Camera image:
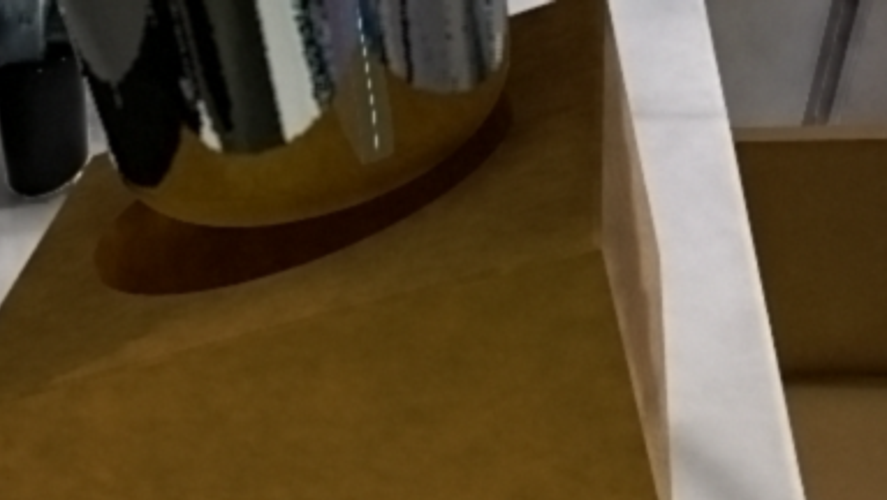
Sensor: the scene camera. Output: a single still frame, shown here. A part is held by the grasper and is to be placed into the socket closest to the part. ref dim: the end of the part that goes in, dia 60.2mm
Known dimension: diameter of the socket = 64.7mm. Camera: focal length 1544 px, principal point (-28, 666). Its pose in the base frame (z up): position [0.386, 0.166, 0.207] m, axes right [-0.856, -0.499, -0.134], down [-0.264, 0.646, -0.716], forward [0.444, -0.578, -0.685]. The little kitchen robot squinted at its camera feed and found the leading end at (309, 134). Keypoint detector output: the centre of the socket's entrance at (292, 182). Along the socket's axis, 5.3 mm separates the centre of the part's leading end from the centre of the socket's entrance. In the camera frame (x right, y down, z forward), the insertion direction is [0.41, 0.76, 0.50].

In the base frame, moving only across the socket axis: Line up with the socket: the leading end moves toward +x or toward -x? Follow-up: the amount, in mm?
+x, 2.9 mm
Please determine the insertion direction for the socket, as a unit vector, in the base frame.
[-0.33, 0.00, -0.94]
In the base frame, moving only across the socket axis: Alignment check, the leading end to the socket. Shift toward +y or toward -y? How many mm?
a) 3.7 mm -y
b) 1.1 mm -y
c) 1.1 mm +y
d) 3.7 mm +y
d
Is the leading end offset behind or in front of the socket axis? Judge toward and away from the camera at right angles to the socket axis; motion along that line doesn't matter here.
Behind
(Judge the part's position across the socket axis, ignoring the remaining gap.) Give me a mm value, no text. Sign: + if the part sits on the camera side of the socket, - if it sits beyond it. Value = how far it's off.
-1.8
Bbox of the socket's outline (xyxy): [92, 79, 513, 295]
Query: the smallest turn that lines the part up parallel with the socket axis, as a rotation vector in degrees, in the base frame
[5, 9, -2]
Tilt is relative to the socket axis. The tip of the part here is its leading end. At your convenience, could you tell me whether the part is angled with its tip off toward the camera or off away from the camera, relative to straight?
Away
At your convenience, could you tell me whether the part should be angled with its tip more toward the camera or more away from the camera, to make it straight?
Toward
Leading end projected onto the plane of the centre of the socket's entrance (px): (319, 167)
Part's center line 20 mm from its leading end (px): (283, 4)
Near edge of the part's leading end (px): (335, 219)
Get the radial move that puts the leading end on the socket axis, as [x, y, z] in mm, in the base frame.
[2.9, 3.7, -1.0]
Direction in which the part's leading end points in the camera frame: [0.32, 0.69, 0.64]
